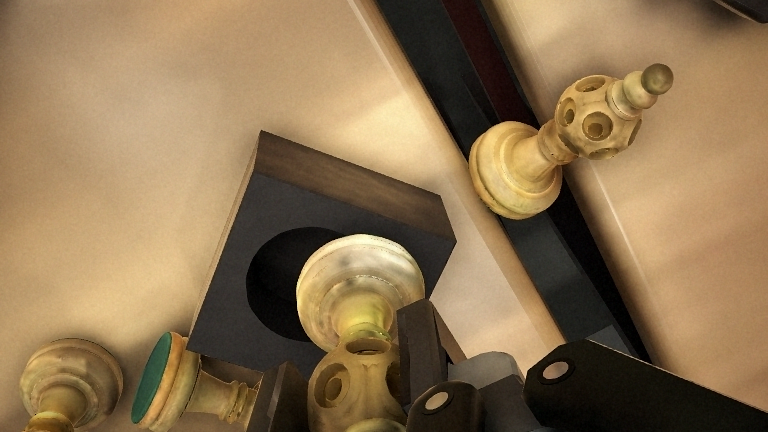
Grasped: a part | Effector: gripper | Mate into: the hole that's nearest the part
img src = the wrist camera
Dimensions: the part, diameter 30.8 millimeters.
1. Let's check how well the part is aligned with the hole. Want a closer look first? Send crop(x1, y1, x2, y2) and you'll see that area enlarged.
crop(110, 42, 500, 432)
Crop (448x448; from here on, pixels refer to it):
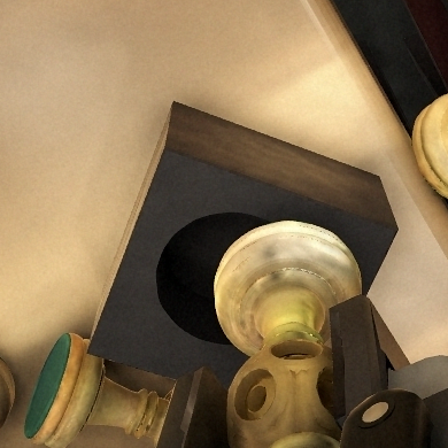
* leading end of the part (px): (288, 284)
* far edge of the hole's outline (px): (235, 344)
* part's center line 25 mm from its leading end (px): (292, 350)
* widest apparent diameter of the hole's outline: 149 px
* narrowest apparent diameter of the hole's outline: 132 px
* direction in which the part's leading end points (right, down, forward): [-0.06, -0.42, 0.91]
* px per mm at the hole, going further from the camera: 4.0
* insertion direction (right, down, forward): [-0.08, -0.40, 0.92]
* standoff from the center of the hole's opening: 12.2 mm
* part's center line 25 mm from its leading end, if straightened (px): (295, 347)
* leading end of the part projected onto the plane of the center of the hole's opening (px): (285, 258)
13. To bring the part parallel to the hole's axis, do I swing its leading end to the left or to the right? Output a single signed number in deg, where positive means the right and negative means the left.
-1
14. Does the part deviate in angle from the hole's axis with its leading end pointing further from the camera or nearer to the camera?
nearer
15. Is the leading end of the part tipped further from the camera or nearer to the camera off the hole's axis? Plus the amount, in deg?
2° nearer
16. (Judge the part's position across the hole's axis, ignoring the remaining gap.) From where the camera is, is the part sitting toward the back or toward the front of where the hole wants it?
front
